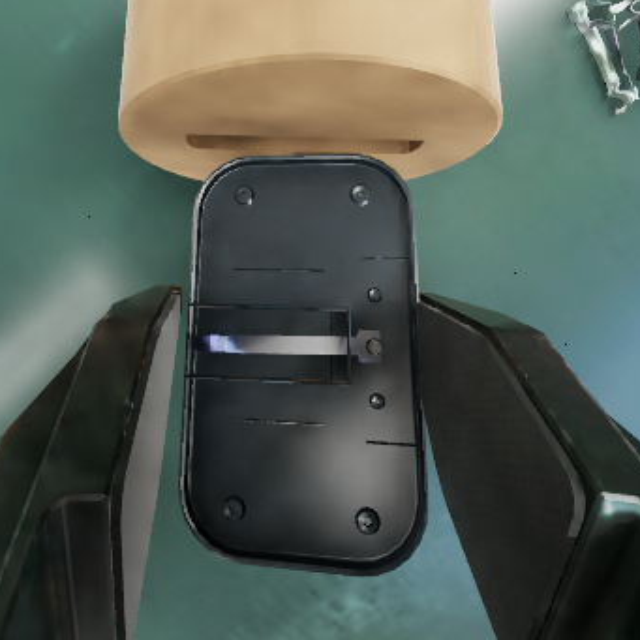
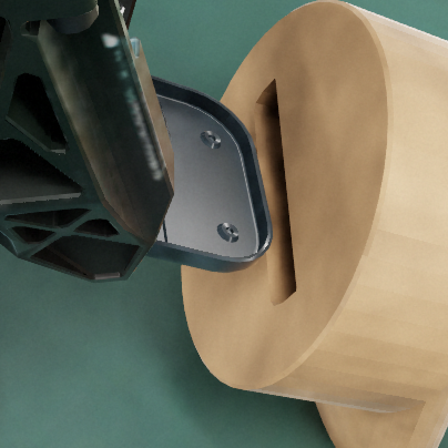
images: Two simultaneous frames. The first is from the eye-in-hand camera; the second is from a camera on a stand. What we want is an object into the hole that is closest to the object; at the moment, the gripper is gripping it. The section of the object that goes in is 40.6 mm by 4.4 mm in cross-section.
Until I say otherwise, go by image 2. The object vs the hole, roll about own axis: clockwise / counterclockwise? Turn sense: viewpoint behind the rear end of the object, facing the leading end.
Counterclockwise

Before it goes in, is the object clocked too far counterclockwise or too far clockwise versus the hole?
counterclockwise

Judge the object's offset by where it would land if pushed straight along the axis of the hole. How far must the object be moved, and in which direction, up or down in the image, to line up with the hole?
1.0 mm up

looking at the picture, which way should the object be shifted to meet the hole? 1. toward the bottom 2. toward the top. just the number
2

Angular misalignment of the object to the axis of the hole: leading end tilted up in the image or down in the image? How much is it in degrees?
0°

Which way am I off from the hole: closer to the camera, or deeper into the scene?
Deeper into the scene.

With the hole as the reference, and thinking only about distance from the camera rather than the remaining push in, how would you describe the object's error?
Further from the camera than the target

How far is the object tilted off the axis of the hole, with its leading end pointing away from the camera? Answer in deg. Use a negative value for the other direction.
0

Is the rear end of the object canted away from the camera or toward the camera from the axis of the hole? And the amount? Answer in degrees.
0°

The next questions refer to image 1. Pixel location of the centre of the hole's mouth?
(302, 144)

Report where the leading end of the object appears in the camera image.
(301, 157)

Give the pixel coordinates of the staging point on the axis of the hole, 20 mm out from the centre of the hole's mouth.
(303, 248)

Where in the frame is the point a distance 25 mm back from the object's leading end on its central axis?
(300, 288)

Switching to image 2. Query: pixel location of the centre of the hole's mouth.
(273, 190)

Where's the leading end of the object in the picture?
(258, 192)

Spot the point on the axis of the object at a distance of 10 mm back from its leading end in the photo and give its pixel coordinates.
(206, 178)

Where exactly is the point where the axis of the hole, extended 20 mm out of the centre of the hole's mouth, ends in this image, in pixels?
(169, 162)

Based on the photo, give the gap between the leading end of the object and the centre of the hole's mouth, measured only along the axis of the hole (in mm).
2.1

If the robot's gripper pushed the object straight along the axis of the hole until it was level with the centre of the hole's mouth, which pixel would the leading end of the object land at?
(268, 195)

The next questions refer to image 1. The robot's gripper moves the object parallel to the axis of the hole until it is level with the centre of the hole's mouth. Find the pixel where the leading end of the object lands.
(301, 147)
